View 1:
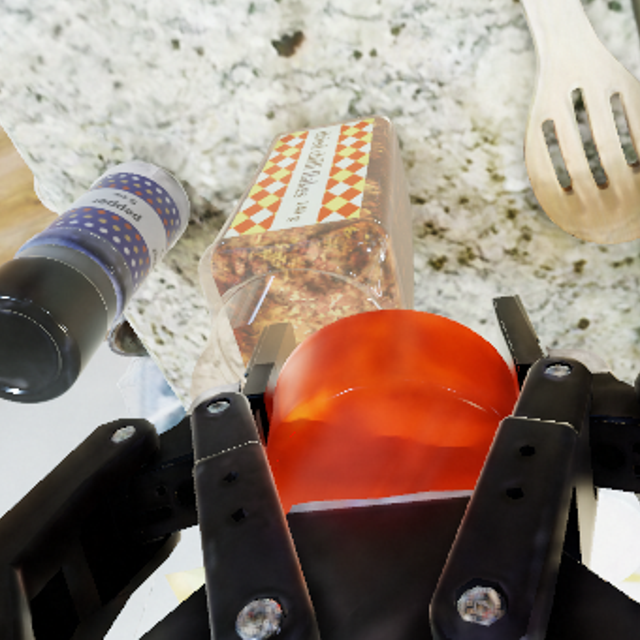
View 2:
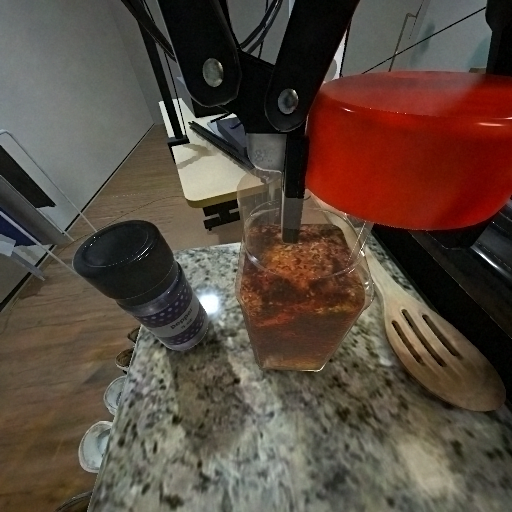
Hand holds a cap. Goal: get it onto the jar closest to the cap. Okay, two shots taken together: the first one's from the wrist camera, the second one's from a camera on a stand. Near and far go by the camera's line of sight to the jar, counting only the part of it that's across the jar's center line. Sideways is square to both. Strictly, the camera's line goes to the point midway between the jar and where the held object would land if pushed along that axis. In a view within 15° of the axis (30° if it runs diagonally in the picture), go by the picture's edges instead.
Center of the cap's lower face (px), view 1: (395, 406)
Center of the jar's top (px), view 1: (291, 404)
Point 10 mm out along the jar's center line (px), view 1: (284, 436)
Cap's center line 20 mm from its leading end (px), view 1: (397, 478)
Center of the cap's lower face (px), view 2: (386, 173)
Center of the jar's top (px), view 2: (306, 183)
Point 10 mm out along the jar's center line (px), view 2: (310, 154)
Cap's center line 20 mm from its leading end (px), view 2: (422, 97)
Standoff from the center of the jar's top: 3.3 mm
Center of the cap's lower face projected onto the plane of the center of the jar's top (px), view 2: (382, 183)
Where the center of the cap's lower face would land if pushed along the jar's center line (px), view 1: (395, 396)
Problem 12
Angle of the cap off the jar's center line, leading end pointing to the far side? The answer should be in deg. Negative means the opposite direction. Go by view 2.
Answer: 0.3
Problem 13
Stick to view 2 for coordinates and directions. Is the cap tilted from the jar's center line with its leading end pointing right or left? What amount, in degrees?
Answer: Left, 1.4°
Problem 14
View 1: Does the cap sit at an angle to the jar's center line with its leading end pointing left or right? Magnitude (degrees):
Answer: Left, 1.4°
